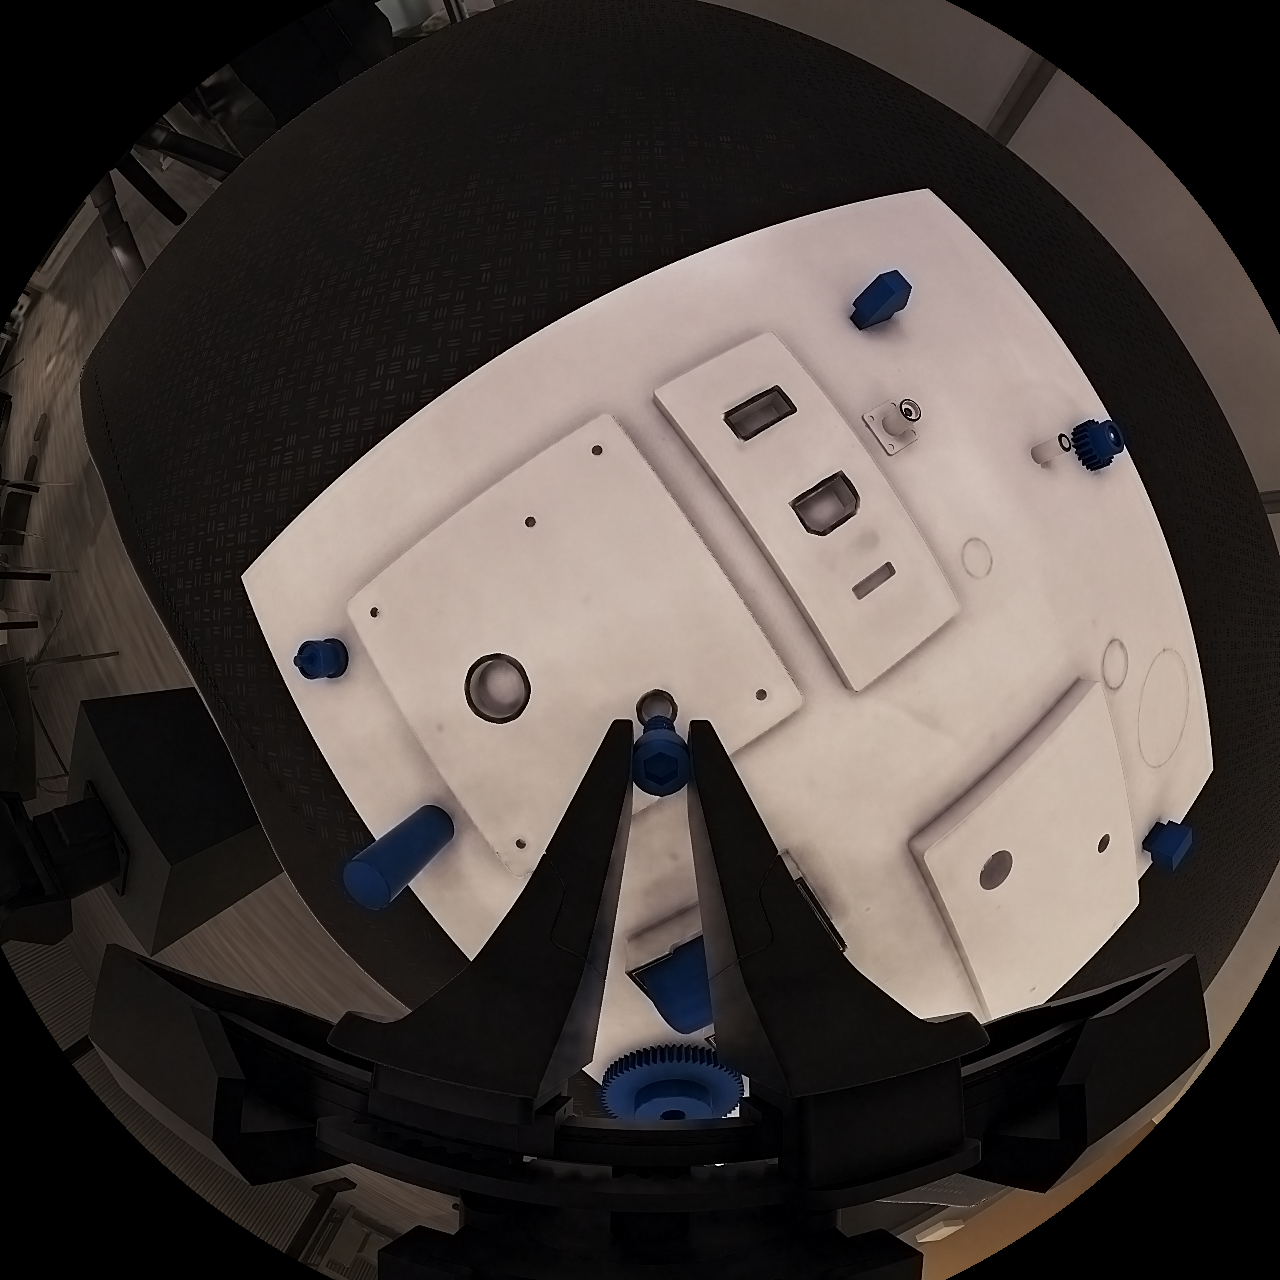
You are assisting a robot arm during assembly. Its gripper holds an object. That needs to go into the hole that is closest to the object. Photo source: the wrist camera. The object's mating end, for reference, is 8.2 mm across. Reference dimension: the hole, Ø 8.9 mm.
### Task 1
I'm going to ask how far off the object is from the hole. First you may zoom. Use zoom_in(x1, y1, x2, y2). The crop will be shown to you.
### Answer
zoom_in(600, 680, 710, 790)
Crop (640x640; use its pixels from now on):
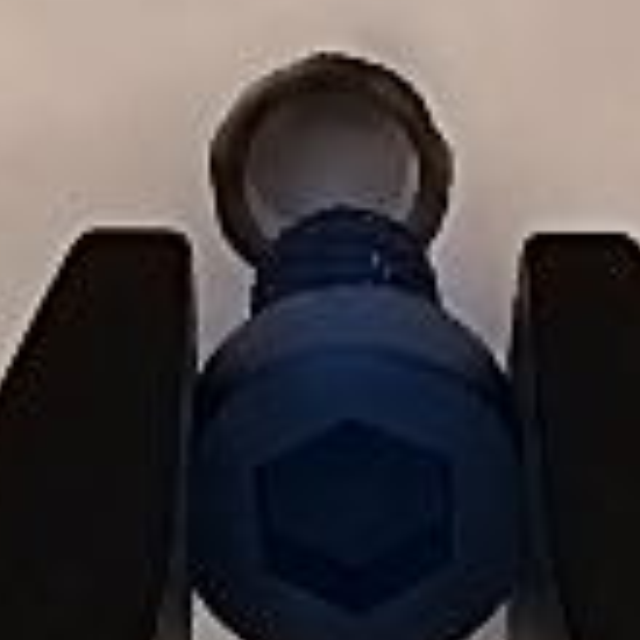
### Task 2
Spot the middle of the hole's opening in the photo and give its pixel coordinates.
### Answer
[330, 178]
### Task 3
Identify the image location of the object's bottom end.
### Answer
[344, 292]
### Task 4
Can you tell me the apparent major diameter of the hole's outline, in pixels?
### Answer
177 px
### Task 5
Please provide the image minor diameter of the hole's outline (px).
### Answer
172 px
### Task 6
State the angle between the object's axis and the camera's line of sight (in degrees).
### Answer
17°
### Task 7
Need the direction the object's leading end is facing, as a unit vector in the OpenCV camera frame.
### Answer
[0.03, -0.11, 0.99]
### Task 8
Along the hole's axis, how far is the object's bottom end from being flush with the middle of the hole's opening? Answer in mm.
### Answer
Unclear from nearly end-on: about 6 to 21 mm. A side view would settle it.
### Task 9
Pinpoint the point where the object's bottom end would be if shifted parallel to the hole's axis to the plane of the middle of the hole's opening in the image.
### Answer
[340, 220]
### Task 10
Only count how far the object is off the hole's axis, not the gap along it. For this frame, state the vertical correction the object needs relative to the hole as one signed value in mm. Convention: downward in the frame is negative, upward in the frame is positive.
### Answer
+2.2 mm
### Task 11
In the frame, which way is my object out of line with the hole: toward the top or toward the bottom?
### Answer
bottom
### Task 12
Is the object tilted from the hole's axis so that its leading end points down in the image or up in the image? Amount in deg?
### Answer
up, 5°
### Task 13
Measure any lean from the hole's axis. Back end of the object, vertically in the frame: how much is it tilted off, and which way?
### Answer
5°, down
